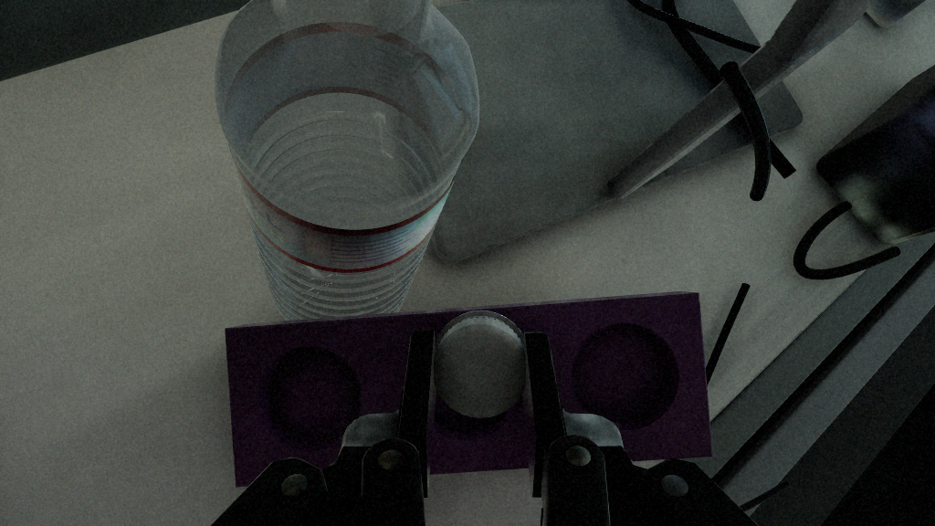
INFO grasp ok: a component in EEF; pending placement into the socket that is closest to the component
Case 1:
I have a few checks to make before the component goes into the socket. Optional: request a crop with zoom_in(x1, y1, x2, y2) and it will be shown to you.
zoom_in(310, 220, 590, 500)
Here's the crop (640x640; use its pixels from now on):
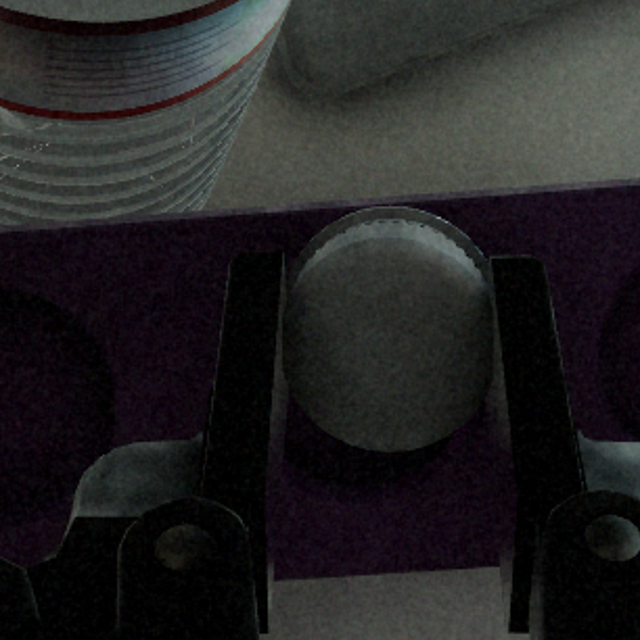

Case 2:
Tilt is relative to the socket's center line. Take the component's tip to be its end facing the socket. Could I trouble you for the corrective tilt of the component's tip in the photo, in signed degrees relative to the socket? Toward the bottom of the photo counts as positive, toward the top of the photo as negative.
+6°

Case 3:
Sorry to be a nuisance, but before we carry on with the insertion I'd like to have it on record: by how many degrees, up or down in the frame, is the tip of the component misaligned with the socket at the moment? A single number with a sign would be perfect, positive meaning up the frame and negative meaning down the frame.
+6°

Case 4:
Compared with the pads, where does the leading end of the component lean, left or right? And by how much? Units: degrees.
right, 2 degrees

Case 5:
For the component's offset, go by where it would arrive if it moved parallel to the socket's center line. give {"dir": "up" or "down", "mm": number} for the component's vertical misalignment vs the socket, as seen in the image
{"dir": "up", "mm": 12}
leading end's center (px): (391, 312)
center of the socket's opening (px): (355, 382)
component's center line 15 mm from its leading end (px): (389, 344)
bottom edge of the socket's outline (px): (355, 504)
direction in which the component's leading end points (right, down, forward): [0.04, -0.10, 0.99]
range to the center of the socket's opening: 19.6 cm

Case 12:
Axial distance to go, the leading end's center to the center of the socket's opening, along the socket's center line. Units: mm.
Can't tell exactly from nearly end-on: about 11 to 32 mm. A side view would settle it.
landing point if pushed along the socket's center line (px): (393, 297)
